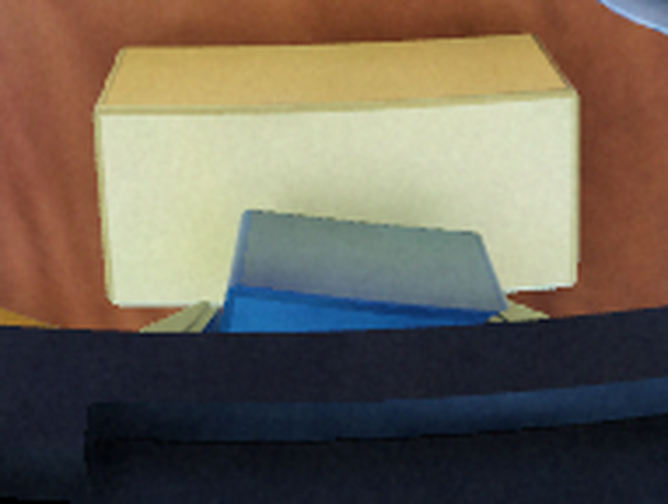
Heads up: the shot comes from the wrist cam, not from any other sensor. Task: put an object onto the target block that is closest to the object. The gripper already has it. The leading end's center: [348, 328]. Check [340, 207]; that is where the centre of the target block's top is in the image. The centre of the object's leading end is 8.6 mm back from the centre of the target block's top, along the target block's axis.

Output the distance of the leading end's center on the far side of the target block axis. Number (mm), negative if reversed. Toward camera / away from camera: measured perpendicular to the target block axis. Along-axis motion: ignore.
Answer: 13
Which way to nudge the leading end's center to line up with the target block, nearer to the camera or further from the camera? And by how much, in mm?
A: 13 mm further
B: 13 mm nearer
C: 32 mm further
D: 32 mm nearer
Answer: B
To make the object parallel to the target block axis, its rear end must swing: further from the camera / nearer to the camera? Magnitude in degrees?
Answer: Further, 4°
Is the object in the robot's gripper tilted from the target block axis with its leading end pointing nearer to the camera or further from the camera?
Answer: Further
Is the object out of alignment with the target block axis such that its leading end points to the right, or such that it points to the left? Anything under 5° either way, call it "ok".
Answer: ok
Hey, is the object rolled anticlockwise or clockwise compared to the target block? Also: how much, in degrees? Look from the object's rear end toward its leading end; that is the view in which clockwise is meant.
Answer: Clockwise, 9°
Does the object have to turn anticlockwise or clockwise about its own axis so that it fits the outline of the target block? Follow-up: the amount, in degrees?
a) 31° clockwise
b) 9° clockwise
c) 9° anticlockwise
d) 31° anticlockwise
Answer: c
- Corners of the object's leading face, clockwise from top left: [241, 204], [484, 230], [450, 441], [214, 417]
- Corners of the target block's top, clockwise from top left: [90, 106], [579, 87], [579, 288], [106, 308]
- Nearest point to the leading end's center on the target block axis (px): [343, 233]
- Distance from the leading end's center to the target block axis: 13 mm
